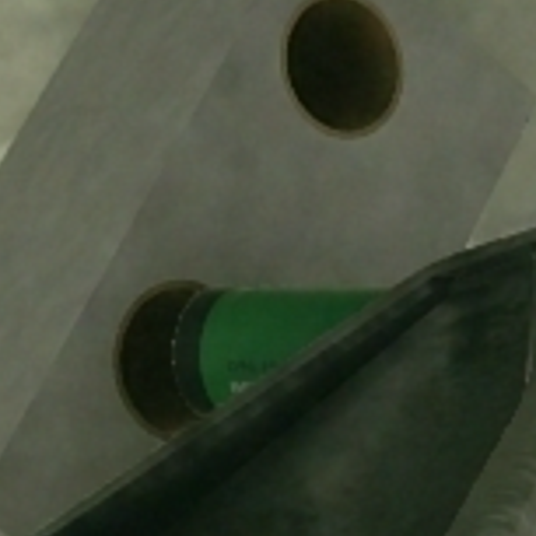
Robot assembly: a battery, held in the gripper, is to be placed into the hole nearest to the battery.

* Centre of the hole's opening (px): (183, 361)
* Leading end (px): (209, 352)
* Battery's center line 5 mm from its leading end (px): (258, 353)
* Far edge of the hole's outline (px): (244, 355)
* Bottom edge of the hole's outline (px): (189, 435)
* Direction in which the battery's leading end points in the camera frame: [-0.77, 0.09, 0.63]
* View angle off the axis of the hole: 32°
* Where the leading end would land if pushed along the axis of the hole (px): (178, 355)
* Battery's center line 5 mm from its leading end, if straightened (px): (243, 349)

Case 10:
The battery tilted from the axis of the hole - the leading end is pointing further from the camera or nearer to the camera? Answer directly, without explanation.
Nearer

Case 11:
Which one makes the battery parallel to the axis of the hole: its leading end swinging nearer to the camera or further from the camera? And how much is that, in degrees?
17° further

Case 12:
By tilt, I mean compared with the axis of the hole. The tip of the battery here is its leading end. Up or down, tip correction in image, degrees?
Down 5°

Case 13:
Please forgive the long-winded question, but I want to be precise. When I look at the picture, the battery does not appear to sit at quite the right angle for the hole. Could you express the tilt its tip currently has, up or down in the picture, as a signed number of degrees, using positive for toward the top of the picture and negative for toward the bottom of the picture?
+5°
